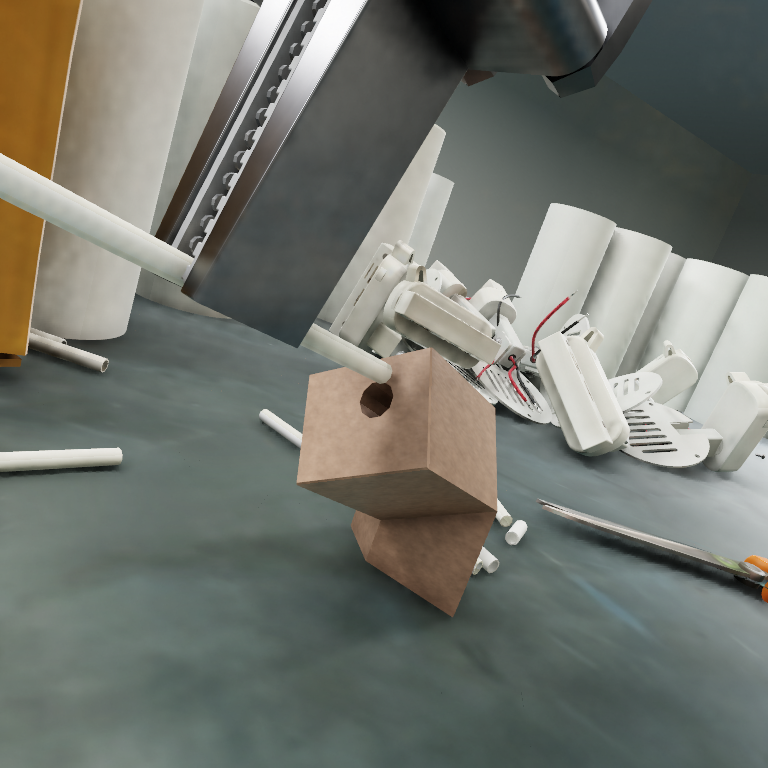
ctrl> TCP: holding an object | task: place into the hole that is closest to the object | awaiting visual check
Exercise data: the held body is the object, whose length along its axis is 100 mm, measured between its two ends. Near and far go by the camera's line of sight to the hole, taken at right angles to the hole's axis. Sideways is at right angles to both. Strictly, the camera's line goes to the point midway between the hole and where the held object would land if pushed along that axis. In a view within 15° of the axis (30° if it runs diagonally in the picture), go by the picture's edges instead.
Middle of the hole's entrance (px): x=376, y=399
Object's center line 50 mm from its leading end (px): x=218, y=288
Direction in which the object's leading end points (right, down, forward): [0.57, 0.28, 0.77]
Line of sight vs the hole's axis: 40°
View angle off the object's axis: 40°
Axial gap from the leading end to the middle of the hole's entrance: 2.6 mm
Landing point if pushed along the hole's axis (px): x=388, y=377
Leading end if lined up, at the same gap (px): x=370, y=395
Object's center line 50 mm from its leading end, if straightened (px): x=235, y=258
